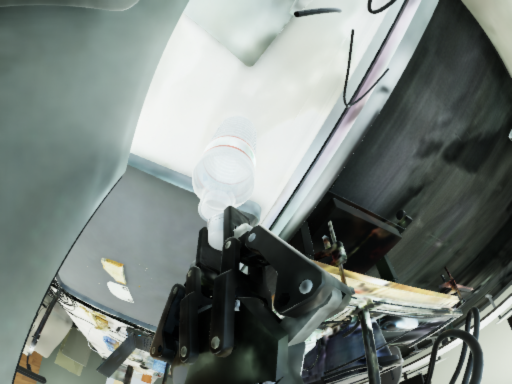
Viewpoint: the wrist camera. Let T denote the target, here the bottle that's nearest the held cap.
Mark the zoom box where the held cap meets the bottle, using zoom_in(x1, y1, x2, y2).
zoom_in(170, 170, 270, 270)
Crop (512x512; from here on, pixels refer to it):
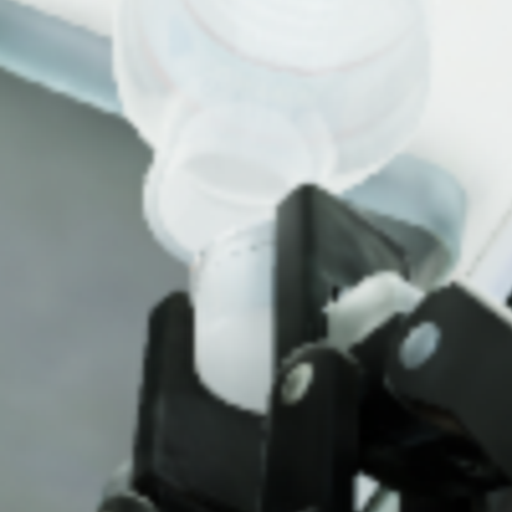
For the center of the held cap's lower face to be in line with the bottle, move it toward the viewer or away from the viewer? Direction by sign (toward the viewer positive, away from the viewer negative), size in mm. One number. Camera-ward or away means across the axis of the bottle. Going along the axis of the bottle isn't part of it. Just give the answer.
8.4
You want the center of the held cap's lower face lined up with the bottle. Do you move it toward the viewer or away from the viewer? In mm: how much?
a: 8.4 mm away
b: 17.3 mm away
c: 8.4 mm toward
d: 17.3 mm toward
c
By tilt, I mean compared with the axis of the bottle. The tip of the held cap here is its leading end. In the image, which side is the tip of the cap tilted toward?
Left
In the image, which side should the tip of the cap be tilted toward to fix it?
Right
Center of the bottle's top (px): (228, 211)
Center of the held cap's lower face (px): (277, 282)
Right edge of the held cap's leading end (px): (363, 291)
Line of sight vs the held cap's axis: 45°
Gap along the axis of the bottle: 3.8 mm
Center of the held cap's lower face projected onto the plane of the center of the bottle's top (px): (280, 266)
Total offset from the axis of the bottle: 12.9 mm
